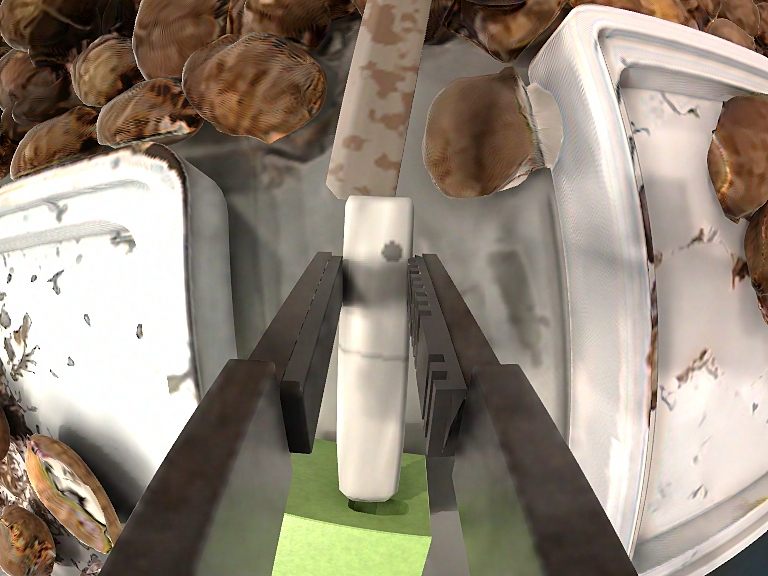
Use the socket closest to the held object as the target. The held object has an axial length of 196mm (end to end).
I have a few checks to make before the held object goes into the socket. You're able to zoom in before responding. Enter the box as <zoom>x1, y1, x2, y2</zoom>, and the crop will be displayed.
<zoom>250, 276, 550, 576</zoom>
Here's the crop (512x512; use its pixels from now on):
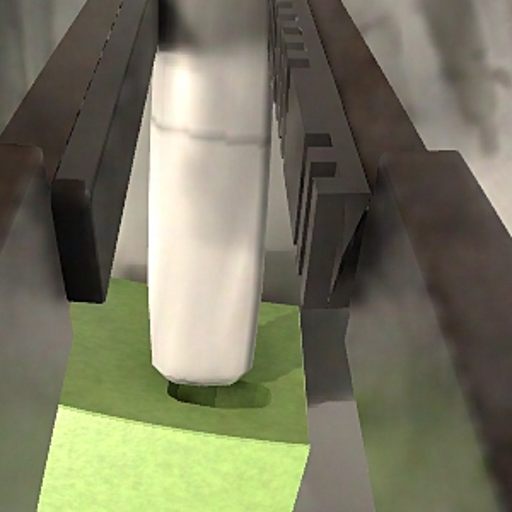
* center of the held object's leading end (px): (201, 378)
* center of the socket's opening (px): (219, 392)
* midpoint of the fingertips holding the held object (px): (215, 1)
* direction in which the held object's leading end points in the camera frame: [-0.05, 0.96, 0.27]
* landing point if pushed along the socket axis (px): (200, 384)
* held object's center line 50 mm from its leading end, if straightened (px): (236, 145)
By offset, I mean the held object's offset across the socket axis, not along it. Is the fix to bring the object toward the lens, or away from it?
Toward the lens, 2 mm.
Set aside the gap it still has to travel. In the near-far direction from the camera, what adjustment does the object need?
Move it nearer the camera.
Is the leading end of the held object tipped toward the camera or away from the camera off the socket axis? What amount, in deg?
away, 13 degrees
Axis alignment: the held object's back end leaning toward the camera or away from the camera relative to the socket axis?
toward
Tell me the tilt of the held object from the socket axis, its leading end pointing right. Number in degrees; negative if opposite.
4
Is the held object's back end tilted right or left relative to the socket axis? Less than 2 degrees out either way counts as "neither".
left
